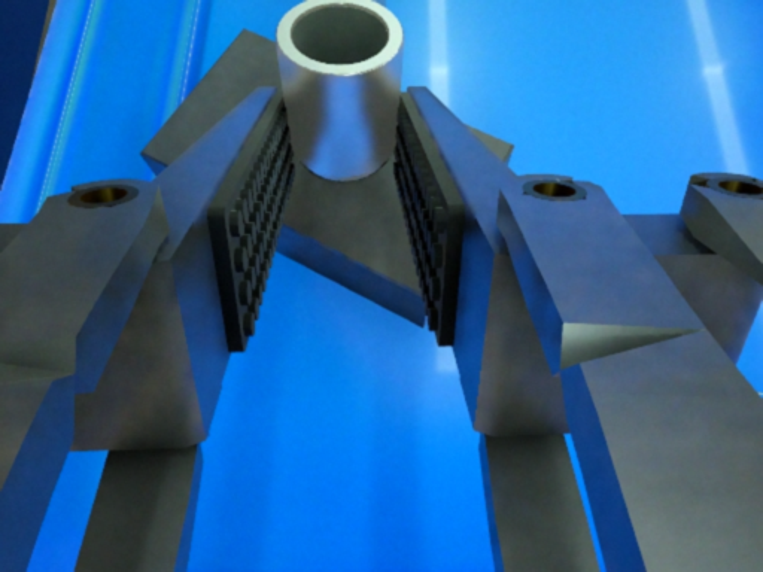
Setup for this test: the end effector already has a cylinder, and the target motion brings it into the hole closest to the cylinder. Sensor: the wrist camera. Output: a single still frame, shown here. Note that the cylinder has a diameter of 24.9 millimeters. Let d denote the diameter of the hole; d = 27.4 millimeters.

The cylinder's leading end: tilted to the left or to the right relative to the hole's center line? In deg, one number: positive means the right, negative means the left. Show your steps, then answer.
Leading end at (344, 148)
30 mm back along its center line: (340, 37)
If it were straight, that would be at (330, 55)
The difference has a component of 11.9 px to the right
At about 5.2 px/mm, that's 11.9 / 5.2 = 2.3 mm
Its upper end leans asin(2.3 / 30) = 4° that way, so its leading end points to the left
Answer: -4

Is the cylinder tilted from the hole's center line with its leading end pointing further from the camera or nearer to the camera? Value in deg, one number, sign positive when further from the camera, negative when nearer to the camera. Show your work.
If it were straight, the cylinder would be seen about 35° from end-on
It's seen about 45° from end-on
Its upper end leans 45 - 35 = 10° further from the camera, so its leading end points nearer to the camera
Answer: -10

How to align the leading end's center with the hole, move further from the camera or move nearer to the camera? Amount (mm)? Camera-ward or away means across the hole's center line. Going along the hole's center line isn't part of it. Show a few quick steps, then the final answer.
Leading end at (344, 148), hole at (344, 138)
Gap along the axis ≈ 11.8 mm
Pushed straight in, it lands at (347, 175)
Its miss has a component of 37.3 px nearer to the camera
Scale that way ≈ 3.2 px/mm
Offset = 37.3 / 3.2 = 11.7 mm
Answer: Further, 11.7 mm
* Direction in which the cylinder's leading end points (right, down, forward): [-0.03, 0.51, 0.86]
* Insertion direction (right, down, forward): [0.02, 0.36, 0.93]
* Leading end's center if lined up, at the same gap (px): (340, 109)
